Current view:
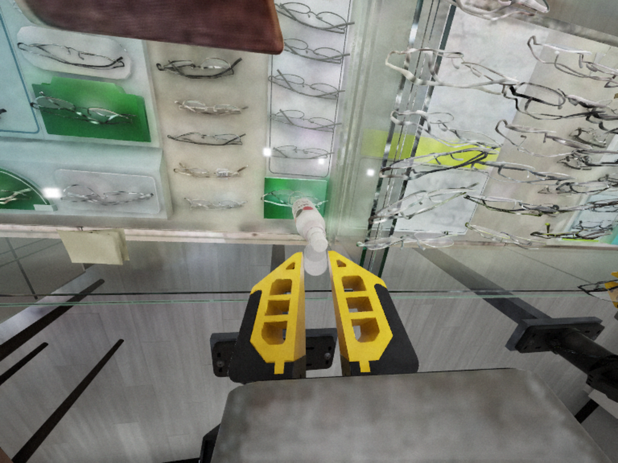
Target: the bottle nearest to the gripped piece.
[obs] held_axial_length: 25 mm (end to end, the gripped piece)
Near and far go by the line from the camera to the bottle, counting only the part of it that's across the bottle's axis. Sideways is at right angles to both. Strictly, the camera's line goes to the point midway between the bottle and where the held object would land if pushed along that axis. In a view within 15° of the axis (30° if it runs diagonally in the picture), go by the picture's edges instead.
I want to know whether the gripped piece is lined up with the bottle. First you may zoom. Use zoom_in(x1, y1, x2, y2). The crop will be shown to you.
zoom_in(270, 200, 370, 300)
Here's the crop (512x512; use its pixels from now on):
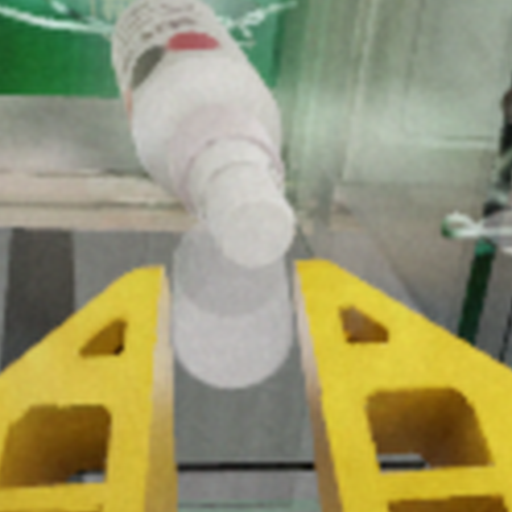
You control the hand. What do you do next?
Swing the gripped piece's back end 6° right and 10° farther from the camera, pivoting on its leading end. Shift the gripped piece 5.7 mm right. Then guide it straight on.
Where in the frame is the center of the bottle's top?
(256, 233)
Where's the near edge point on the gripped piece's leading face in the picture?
(209, 216)
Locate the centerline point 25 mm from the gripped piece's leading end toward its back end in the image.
(231, 336)
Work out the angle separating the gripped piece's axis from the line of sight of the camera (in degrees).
20°
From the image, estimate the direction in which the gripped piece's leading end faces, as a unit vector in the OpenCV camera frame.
[0.02, -0.25, 0.97]
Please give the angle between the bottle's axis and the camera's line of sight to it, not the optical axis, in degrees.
28°
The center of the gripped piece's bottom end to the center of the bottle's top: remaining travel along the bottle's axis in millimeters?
5.7 mm
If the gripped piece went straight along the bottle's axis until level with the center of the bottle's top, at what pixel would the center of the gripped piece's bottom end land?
(222, 248)
